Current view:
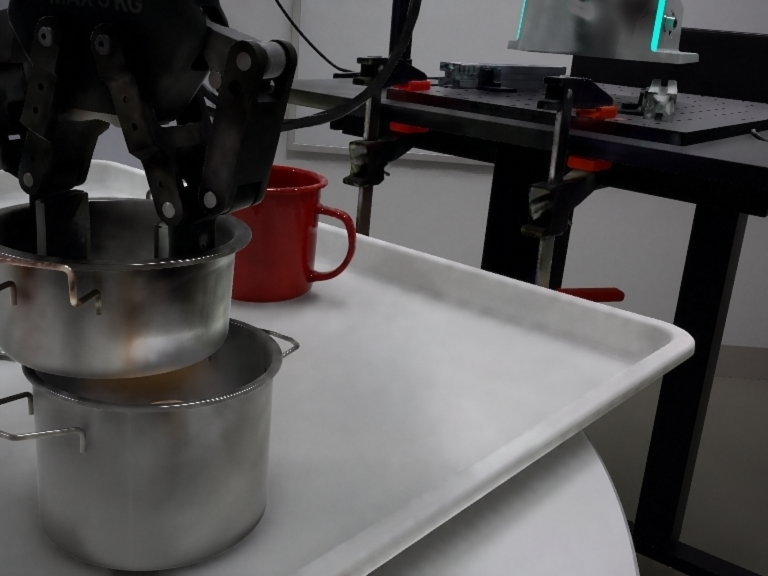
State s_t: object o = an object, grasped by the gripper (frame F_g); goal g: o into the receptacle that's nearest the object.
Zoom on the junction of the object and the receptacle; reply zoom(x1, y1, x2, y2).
zoom(0, 110, 420, 530)
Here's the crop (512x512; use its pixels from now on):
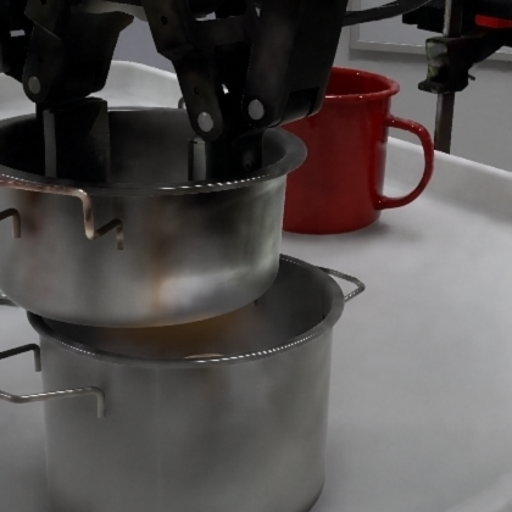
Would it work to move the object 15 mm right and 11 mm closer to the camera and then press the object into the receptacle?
Yes. It's already straight, so go ahead.
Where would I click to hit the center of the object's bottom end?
(142, 278)
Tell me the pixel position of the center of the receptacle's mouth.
(191, 294)
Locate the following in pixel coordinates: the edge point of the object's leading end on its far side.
(144, 235)
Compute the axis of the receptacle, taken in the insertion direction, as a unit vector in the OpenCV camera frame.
[-0.08, 0.95, 0.31]
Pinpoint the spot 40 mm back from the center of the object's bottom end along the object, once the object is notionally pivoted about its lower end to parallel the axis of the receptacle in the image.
(139, 157)
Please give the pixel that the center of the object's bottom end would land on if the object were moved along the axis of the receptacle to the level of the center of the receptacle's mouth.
(142, 282)
